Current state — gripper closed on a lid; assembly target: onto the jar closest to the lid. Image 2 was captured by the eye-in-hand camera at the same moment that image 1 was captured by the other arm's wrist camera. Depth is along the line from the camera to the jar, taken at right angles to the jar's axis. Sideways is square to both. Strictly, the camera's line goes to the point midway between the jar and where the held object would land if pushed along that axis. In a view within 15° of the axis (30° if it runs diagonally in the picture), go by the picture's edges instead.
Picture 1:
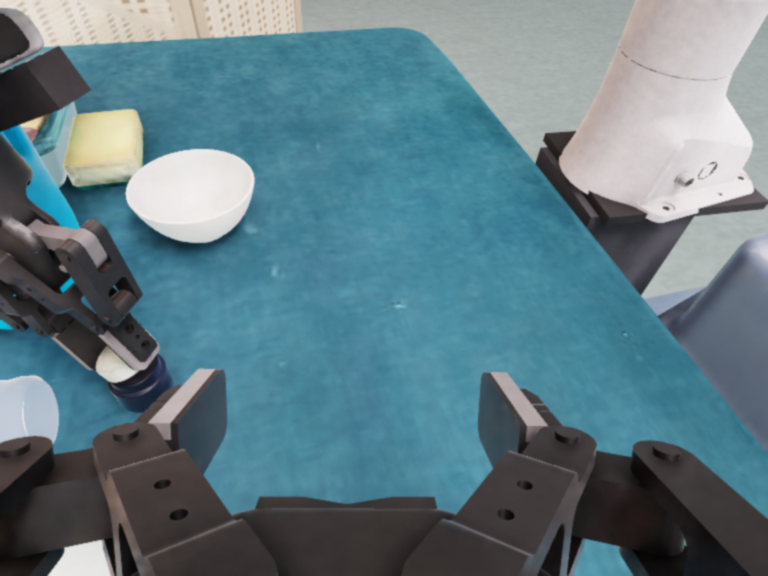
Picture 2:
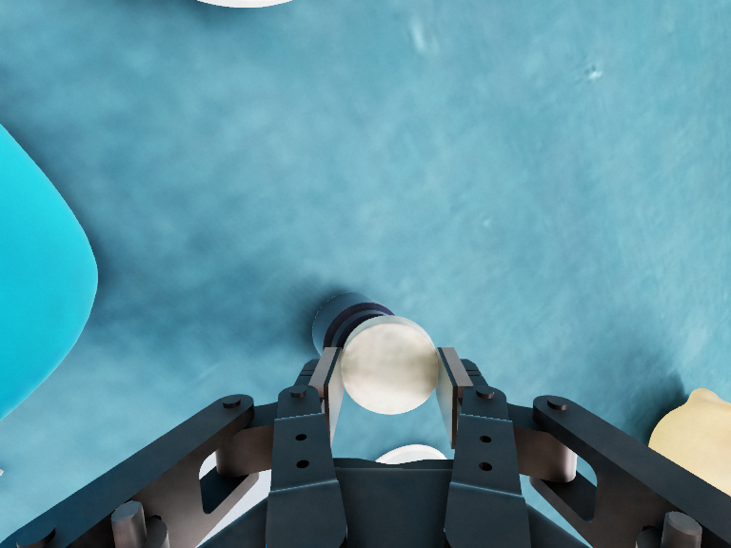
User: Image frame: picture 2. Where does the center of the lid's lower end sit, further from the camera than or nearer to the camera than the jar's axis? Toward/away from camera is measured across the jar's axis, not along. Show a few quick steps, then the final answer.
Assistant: Picture 2: leading end at (388, 359), jar at (373, 352)
Picture 1: leading end at (131, 358), jar at (132, 365)
Let g be the gap along the axis, d the offset away from picture 2's camera, and s the offset downward in picture 2
s ≈ -2.5 mm
In picture 2 it looks 6.8 mm out along the axis: 0.53 g + 0.85 d + 0.01 s = 6.8
In picture 1 it looks 4.3 mm out along the axis: 0.64 g - 0.75 d + 0.19 s = 4.3
Solving: g = 9.7 mm, d = 2.0 mm
Answer: Further
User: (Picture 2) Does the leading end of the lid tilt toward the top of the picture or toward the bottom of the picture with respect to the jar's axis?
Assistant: Up
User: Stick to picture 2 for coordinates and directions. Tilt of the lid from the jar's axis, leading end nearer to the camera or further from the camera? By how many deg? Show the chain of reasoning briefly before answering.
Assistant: Leading end at (388, 359)
10 mm back along its center line: (389, 370)
If it were straight, that would be at (399, 368)
The difference has a component of 5.4 px nearer to the camera
At about 2.07 px/mm, that's 5.4 / 2.07 = 2.6 mm
Its rear end leans asin(2.6 / 10) = 15° that way, so its leading end points further from the camera
Answer: Further, 15°
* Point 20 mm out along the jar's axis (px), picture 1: (122, 349)
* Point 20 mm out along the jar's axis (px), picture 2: (392, 371)
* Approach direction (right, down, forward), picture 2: [-0.37, -0.18, 0.91]
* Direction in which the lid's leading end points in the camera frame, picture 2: [0.05, -0.23, 0.97]
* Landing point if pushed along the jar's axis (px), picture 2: (379, 350)
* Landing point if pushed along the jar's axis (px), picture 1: (136, 366)
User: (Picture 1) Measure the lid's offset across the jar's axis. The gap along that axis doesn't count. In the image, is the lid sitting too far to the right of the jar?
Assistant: Yes
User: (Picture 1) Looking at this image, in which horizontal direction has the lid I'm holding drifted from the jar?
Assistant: To the right.
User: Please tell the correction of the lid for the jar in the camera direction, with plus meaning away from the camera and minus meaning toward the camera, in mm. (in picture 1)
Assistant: +2.5 mm
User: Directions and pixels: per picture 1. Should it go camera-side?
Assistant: No.
